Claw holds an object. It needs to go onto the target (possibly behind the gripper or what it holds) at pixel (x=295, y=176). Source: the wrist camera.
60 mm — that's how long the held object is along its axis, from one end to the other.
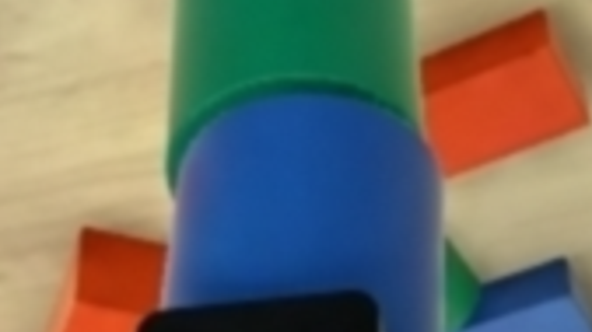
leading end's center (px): (310, 188)
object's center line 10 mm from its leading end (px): (305, 256)
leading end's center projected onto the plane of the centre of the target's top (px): (310, 172)
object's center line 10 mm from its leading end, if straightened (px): (311, 255)

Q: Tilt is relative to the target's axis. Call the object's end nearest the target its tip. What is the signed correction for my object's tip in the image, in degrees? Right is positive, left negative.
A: -4°

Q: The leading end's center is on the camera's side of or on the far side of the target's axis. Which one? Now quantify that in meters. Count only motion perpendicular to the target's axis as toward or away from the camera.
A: camera's side, 0.0005 m
